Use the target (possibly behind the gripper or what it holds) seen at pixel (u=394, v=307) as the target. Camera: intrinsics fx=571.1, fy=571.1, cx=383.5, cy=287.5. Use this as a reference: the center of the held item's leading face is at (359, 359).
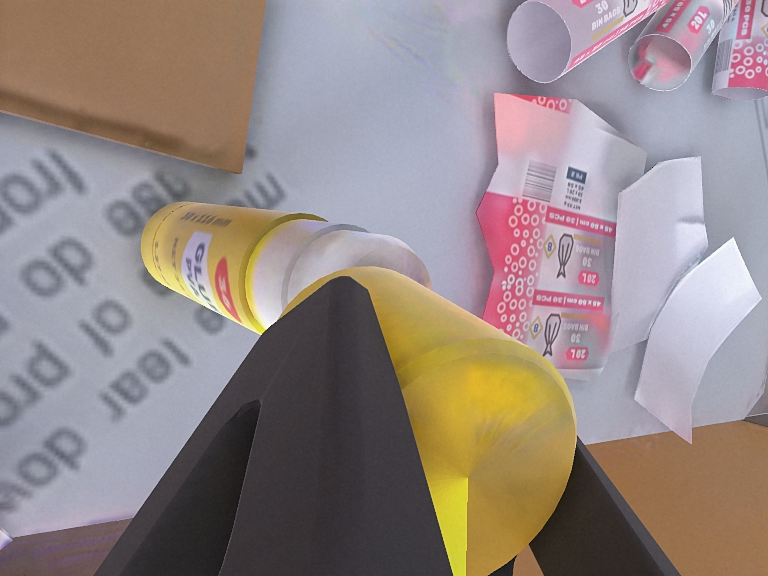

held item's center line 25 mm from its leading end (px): (446, 454)
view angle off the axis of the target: 39°
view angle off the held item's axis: 30°
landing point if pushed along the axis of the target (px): (344, 352)
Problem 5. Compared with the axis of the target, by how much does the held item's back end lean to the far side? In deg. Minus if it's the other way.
-11
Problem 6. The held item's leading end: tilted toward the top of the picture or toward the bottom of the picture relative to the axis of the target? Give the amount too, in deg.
up, 11°
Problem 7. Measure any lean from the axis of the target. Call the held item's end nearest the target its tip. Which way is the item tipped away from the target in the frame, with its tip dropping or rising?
rising
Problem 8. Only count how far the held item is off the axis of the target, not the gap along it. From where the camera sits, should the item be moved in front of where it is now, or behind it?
behind
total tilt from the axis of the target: 15°
